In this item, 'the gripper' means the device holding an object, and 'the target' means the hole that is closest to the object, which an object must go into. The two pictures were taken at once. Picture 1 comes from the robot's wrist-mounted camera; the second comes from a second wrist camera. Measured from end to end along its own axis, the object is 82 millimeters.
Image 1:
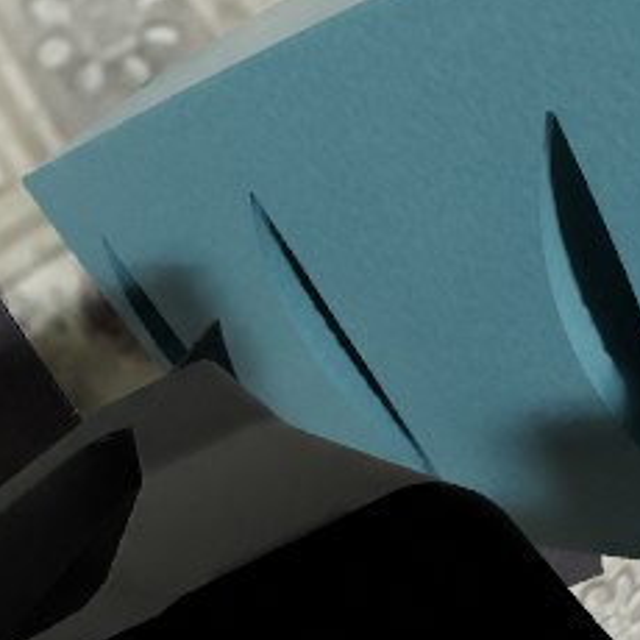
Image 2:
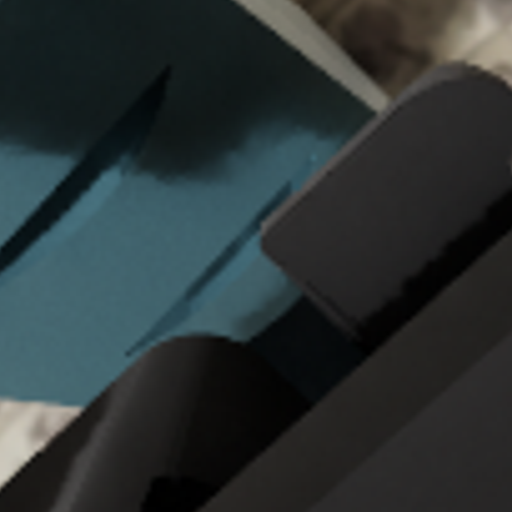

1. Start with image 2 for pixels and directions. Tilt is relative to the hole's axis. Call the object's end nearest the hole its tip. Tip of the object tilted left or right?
Right
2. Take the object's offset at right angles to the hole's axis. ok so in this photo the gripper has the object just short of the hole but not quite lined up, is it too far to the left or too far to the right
too far to the right
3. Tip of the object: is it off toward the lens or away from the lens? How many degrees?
Away from the lens, 8°
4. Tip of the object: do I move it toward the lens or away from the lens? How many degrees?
Toward the lens, 8°
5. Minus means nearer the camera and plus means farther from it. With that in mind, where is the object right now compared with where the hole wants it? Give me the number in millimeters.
-1.3 mm
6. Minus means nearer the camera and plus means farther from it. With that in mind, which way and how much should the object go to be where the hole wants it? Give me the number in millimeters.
+1.3 mm
